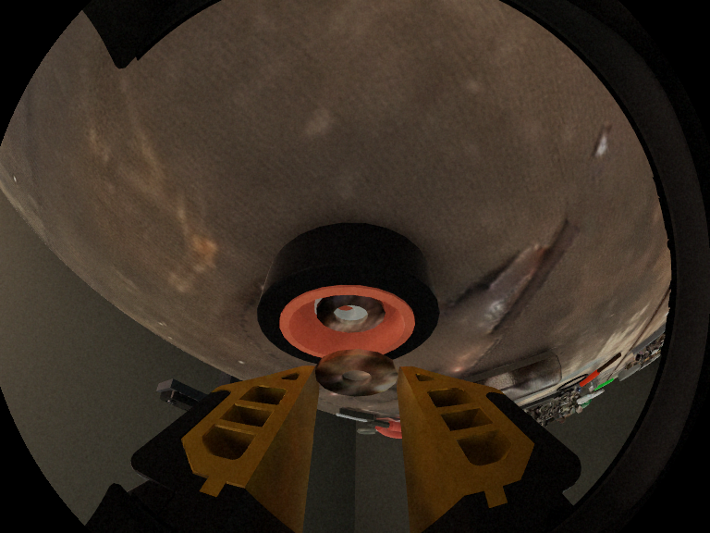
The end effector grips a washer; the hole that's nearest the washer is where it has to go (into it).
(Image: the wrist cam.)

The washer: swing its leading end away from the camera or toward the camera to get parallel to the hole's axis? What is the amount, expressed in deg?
Toward, 11°

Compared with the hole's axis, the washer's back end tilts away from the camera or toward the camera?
Toward

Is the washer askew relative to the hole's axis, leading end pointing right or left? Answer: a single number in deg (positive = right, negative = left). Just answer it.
0

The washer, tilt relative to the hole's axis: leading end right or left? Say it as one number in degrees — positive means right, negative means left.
0

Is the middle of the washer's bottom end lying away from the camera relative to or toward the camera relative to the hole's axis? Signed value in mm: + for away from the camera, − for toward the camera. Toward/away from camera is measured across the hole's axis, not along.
6.1

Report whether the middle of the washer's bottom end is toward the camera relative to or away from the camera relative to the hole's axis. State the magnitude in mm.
Away, 6.1 mm

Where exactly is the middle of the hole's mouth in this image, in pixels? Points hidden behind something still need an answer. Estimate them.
(346, 332)

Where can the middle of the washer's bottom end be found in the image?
(356, 373)

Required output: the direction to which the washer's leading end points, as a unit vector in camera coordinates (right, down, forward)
[0.01, -0.56, 0.83]

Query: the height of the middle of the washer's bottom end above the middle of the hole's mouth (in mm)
14.1 mm

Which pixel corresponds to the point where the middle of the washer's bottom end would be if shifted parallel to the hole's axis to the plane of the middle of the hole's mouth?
(356, 340)

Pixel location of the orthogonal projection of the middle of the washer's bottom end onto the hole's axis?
(344, 366)
